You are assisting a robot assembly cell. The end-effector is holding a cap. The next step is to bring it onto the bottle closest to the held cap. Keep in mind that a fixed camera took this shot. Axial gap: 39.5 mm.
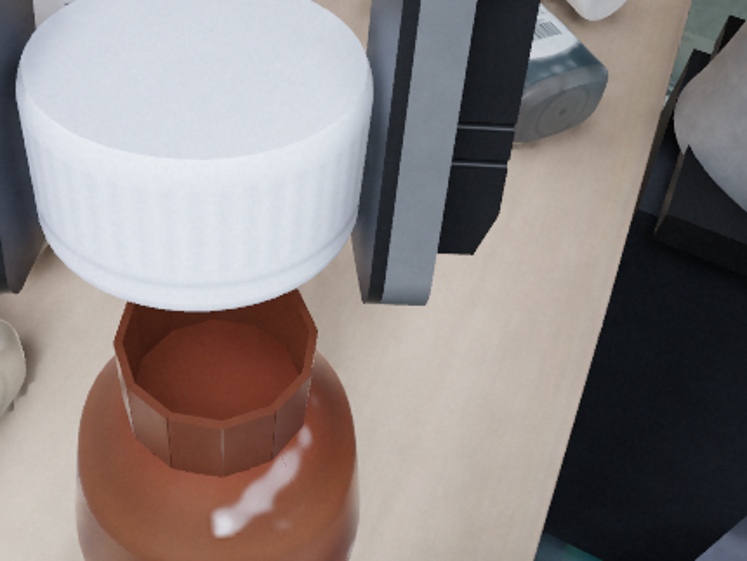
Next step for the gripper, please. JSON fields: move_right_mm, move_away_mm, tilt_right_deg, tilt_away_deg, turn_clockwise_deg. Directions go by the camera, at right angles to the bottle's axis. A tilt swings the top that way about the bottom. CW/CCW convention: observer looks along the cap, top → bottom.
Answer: {"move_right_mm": 1.8, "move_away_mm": 5.9, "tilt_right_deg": 0, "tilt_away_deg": -7, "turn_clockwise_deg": 0}
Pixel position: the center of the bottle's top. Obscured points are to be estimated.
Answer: (216, 336)
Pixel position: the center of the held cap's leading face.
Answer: (201, 202)
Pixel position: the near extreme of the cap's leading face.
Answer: (202, 318)
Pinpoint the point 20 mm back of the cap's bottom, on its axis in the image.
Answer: (198, 61)
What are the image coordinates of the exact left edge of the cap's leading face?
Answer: (41, 204)
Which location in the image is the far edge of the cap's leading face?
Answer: (200, 112)
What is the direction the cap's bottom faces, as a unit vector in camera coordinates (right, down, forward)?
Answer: [-0.06, 0.73, 0.68]
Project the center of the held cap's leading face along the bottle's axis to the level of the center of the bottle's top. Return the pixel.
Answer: (206, 368)
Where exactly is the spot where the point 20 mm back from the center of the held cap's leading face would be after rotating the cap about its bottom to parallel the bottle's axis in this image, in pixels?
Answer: (197, 76)
